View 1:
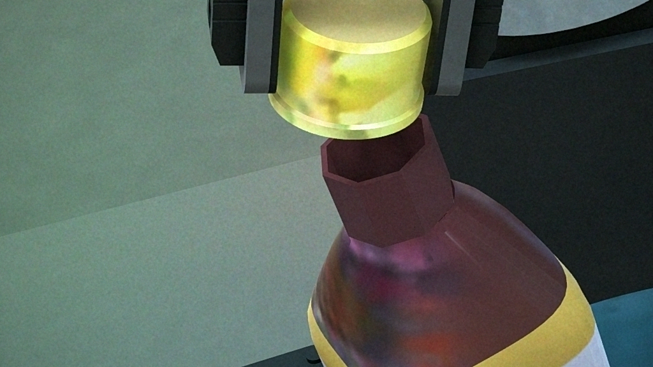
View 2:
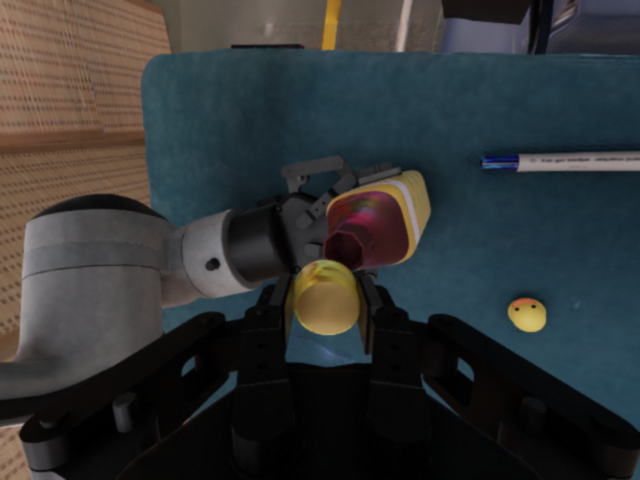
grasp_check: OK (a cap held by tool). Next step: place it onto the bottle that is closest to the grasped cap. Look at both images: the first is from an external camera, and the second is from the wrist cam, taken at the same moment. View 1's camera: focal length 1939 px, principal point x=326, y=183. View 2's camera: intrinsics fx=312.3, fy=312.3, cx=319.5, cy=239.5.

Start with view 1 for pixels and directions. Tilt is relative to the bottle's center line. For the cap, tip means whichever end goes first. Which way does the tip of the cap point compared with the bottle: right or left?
Left

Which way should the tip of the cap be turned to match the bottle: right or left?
Right

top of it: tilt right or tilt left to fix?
left

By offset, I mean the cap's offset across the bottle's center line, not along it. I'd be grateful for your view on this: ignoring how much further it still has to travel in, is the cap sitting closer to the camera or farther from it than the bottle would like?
closer

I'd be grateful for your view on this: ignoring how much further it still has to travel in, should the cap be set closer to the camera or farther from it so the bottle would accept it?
farther
